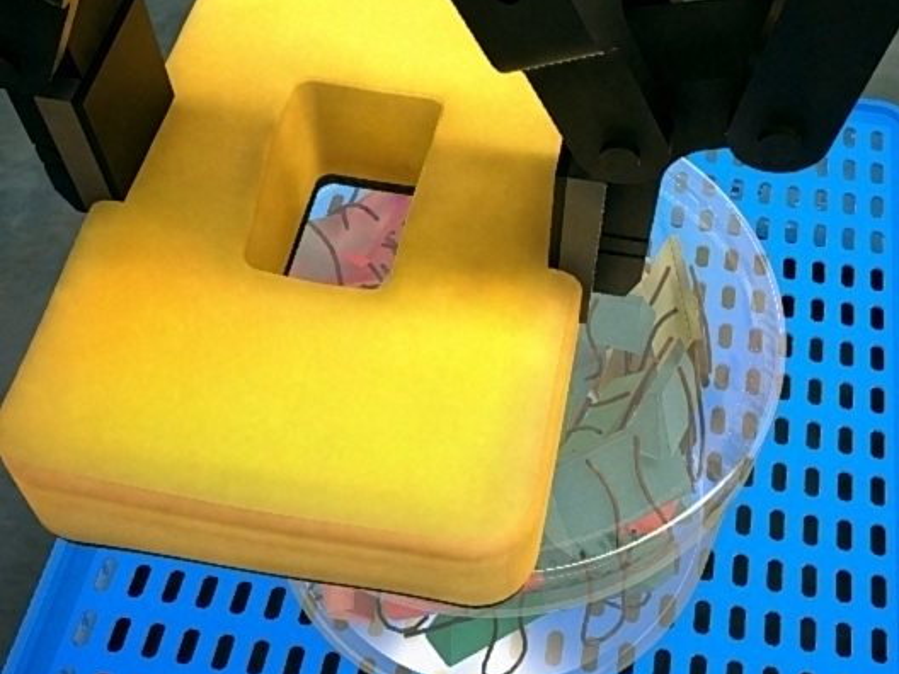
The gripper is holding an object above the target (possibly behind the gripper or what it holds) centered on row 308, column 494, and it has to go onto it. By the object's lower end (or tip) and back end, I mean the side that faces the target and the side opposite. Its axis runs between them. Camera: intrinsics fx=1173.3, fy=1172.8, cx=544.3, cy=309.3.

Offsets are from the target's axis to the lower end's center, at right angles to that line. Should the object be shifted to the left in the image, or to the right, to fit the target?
It should be shifted to the right.
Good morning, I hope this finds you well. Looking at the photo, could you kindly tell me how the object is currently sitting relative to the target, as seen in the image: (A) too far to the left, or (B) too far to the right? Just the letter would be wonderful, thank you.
A
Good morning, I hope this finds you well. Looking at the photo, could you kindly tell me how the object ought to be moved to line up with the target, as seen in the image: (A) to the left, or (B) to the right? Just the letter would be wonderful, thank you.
B
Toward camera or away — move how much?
7.1 mm toward the camera.
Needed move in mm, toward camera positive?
7.1 mm
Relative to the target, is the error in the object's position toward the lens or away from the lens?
Away from the lens
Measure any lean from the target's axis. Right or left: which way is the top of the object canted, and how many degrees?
Right, 2 degrees
